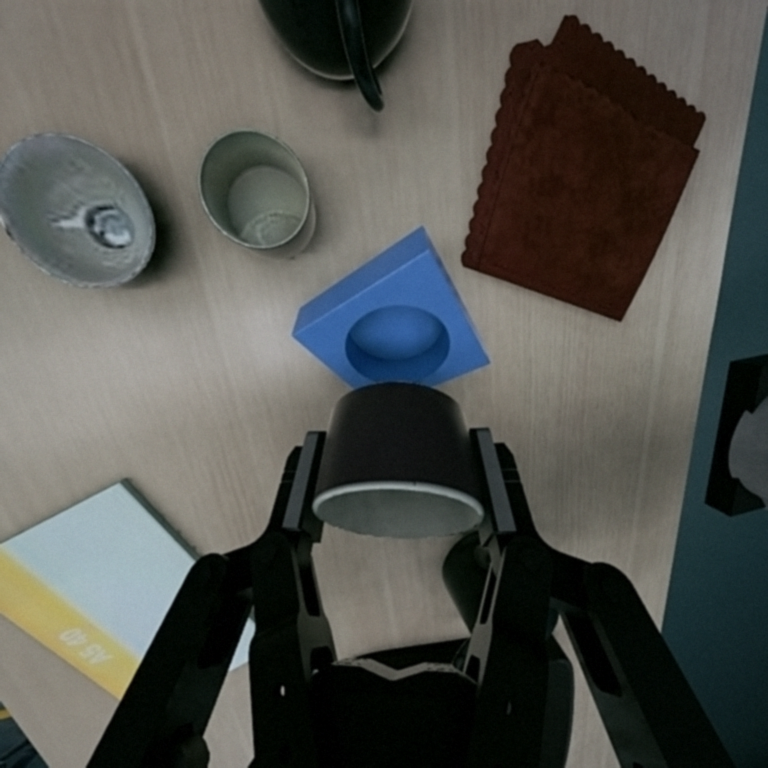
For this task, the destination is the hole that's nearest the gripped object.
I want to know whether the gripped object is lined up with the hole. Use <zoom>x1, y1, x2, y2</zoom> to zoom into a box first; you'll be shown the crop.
<zoom>180, 170, 620, 610</zoom>
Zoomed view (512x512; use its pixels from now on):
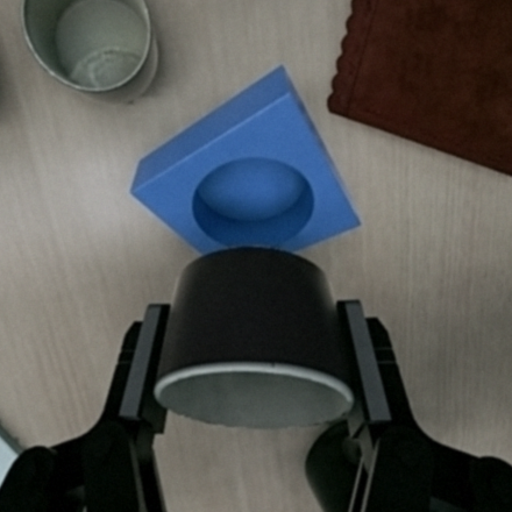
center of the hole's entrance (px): [252, 209]
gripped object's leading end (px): [252, 291]
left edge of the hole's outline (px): [192, 213]
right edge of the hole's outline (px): [314, 205]
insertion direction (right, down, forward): [-0.01, -0.76, 0.66]
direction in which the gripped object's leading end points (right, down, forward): [0.05, -0.76, 0.65]
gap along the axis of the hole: 55.3 mm
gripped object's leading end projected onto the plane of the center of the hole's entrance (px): [247, 195]
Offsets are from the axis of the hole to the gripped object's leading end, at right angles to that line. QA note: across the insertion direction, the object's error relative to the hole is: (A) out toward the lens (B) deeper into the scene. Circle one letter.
A
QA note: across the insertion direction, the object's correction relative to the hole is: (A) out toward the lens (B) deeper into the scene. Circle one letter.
B
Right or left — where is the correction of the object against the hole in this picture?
Right
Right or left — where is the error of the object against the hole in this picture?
Left
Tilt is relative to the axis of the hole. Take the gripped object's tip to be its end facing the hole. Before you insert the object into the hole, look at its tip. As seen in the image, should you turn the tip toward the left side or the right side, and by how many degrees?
The left side, 3 degrees
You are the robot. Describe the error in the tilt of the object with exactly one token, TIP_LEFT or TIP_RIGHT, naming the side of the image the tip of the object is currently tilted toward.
TIP_RIGHT
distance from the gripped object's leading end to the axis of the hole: 9.4 mm
